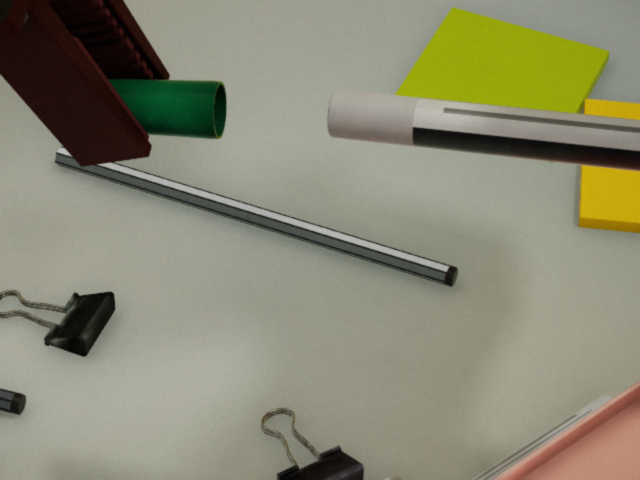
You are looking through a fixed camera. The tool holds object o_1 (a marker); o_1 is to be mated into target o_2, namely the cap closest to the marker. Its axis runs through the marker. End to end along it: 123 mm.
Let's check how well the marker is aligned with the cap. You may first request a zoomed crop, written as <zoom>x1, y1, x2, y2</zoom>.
<zoom>190, 0, 530, 340</zoom>
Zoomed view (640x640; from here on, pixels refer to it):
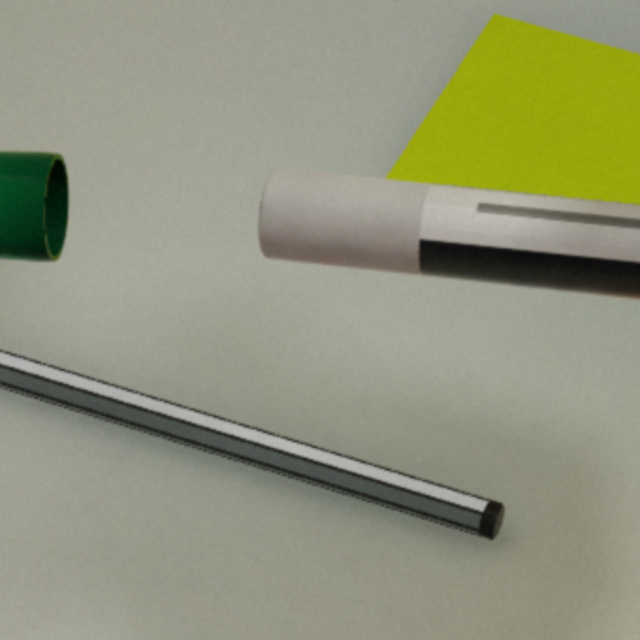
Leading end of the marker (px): [268, 213]
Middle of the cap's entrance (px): [56, 207]
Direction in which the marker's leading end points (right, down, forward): [-0.97, -0.12, 0.23]
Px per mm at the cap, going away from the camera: 1.6
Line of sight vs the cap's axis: 76.8°
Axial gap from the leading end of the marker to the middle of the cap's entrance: 31.2 mm
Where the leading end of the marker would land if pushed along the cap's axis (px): [60, 204]
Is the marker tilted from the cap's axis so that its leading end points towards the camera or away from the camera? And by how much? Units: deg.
Away, 3.5°
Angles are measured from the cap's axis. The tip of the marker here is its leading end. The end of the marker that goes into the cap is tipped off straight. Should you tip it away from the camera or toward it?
toward
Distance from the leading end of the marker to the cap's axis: 2.4 mm
